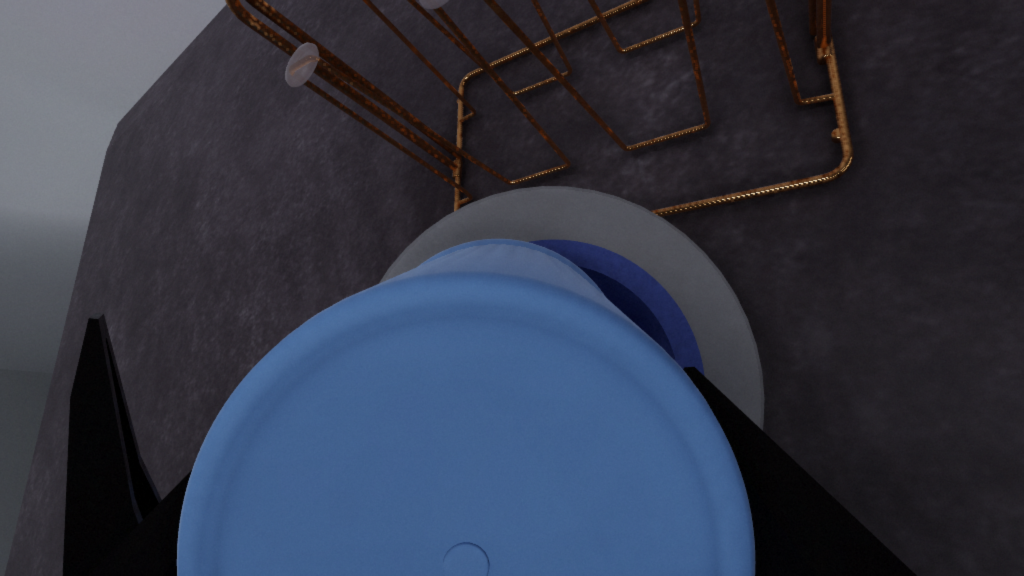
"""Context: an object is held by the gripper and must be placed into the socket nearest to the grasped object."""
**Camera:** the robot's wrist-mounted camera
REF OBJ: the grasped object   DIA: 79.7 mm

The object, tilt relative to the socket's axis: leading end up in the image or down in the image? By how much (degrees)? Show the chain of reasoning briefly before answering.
Leading end at [498, 366]
50 mm back along its center line: [491, 409]
If it were straight, that would be at [495, 364]
The difference has a component of 44.9 px down in the image
At about 4.91 px/mm, that's 44.9 / 4.91 = 9.1 mm
Its rear end leans asin(9.1 / 50) = 10° that way, so its leading end points up in the image
Final answer: 10° up

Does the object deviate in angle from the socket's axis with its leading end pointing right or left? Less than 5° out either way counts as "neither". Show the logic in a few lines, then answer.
Leading end at [498, 366]
50 mm back along its center line: [491, 409]
If it were straight, that would be at [495, 364]
The difference has a component of 4.5 px left
At about 4.81 px/mm, that's 4.5 / 4.81 = 0.9 mm
Its rear end leans asin(0.9 / 50) = 1° that way, so its leading end points right
Final answer: neither

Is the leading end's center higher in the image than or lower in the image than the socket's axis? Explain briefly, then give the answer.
Leading end at [498, 366], socket at [557, 383]
Gap along the axis ≈ 9.8 mm
Pushed straight in, it lands at [498, 366]
Its miss has a component of 17.4 px up in the image
Scale that way ≈ 3.05 px/mm
Offset = 17.4 / 3.05 = 5.7 mm
Final answer: Higher

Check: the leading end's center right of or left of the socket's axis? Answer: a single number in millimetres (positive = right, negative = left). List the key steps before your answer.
Leading end at [498, 366], socket at [557, 383]
Gap along the axis ≈ 9.8 mm
Pushed straight in, it lands at [498, 366]
Its miss has a component of 58.9 px left
Scale that way ≈ 2.99 px/mm
Offset = 58.9 / 2.99 = 19.7 mm
Final answer: -19.7

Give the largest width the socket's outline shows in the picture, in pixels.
252

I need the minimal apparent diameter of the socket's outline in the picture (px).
244

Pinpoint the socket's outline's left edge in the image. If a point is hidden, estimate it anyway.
[433, 384]

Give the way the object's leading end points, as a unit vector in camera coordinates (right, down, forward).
[0.00, -0.01, 1.00]
